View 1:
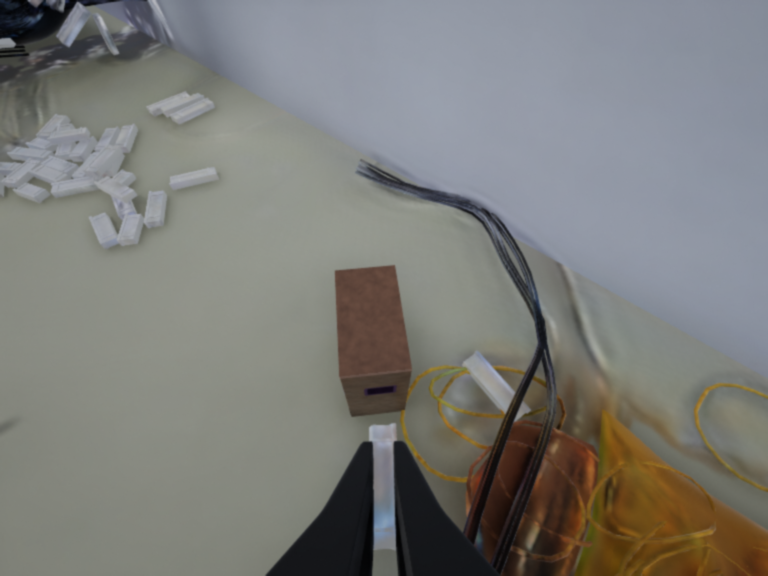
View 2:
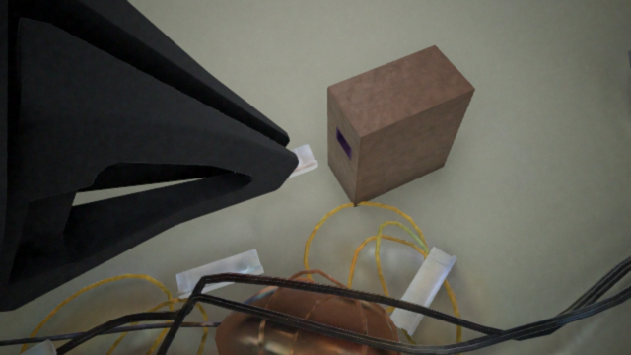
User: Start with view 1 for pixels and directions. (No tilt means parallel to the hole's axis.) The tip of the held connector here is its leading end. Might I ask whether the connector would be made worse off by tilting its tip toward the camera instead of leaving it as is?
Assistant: Yes
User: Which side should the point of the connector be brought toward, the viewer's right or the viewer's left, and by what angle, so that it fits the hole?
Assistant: The viewer's left, 5°
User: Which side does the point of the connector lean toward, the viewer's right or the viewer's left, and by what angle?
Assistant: The viewer's right, 5°
